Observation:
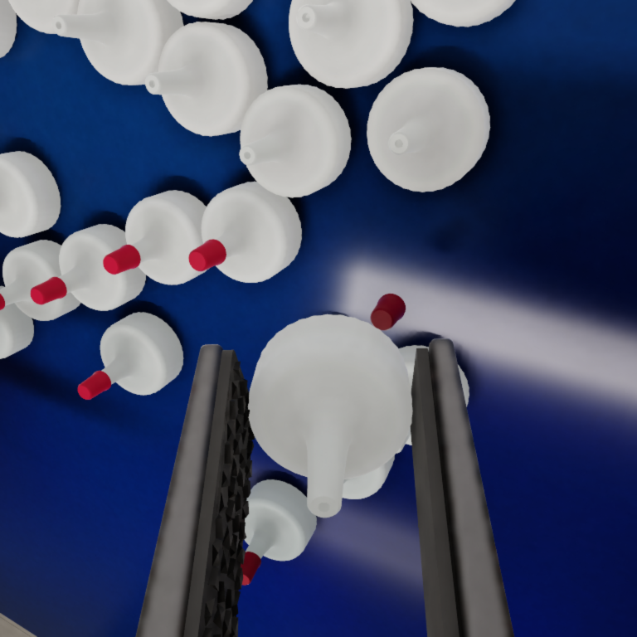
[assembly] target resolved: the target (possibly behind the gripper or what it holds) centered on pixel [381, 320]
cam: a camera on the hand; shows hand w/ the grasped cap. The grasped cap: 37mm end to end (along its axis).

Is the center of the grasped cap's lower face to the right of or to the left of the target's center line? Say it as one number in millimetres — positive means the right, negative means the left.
-0.3

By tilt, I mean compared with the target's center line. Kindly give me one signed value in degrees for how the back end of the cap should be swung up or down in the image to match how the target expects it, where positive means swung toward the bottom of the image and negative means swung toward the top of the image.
-1.7°

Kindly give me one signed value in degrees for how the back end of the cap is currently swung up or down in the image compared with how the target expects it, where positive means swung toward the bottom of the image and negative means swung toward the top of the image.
+1.7°

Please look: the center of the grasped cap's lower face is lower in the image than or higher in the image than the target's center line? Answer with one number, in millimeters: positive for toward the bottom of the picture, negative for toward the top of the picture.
-0.3

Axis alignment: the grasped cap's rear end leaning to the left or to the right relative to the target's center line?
right

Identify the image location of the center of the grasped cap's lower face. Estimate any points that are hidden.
[331, 382]

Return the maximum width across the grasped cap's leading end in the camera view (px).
152 px

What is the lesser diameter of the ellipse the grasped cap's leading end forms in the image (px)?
130 px

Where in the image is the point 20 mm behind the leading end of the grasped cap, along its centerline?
[328, 439]

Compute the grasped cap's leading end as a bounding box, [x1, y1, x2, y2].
[255, 313, 407, 443]

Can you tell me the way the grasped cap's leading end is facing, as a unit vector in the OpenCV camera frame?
[0.05, -0.43, 0.90]

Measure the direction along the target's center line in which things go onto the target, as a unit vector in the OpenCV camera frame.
[0.38, -0.38, 0.84]

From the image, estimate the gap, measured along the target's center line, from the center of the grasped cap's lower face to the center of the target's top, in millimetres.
36.5 mm

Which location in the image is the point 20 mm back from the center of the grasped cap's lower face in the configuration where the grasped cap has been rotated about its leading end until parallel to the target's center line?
[292, 432]

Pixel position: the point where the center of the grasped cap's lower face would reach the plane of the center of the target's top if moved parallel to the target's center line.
[380, 319]
